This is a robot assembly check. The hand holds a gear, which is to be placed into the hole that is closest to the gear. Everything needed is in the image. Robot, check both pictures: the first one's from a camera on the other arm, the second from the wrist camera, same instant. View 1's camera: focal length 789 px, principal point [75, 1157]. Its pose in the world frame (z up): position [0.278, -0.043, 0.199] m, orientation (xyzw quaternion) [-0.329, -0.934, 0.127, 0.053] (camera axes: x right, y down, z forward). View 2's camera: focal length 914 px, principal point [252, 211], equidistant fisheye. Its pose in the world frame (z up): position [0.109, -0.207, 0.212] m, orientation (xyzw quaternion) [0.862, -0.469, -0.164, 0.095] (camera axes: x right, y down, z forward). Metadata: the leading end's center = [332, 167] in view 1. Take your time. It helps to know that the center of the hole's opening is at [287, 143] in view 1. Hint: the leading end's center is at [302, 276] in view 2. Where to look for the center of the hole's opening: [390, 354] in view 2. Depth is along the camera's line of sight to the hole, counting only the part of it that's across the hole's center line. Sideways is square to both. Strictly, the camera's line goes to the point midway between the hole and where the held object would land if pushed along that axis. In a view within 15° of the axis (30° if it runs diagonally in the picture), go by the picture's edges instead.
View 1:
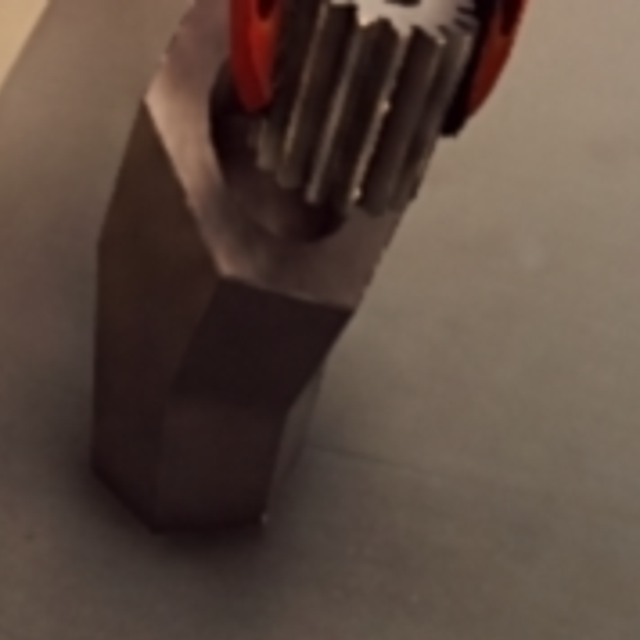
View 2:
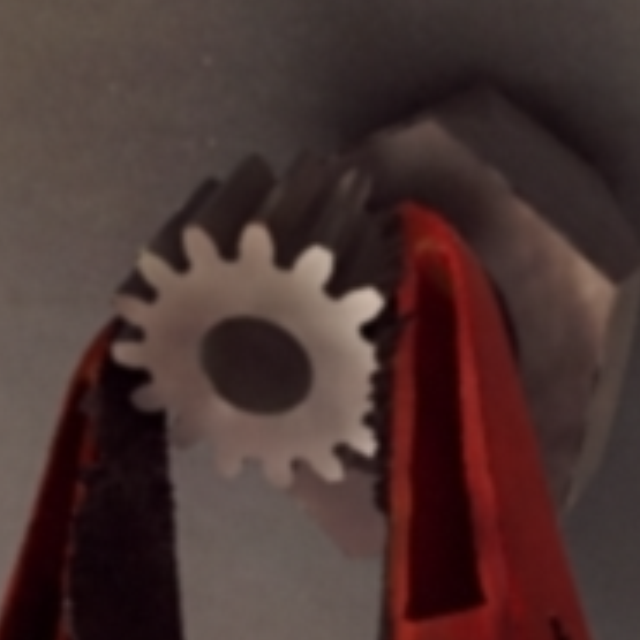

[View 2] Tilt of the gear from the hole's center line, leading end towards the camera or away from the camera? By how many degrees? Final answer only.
Away, 5 deg
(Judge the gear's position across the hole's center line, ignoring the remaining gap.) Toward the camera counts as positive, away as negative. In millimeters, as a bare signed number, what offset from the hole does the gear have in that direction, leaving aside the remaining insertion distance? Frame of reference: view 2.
-4.1
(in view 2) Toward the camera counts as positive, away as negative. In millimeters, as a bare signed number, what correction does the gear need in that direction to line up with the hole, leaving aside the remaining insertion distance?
4.1
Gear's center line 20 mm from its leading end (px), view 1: [374, 29]
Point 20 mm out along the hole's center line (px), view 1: [334, 42]
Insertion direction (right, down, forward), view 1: [-0.29, -0.08, 0.96]
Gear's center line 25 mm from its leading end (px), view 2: [255, 365]
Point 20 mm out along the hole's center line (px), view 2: [334, 380]
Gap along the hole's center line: 11.8 mm
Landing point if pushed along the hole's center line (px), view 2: [337, 268]
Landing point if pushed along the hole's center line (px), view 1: [304, 219]
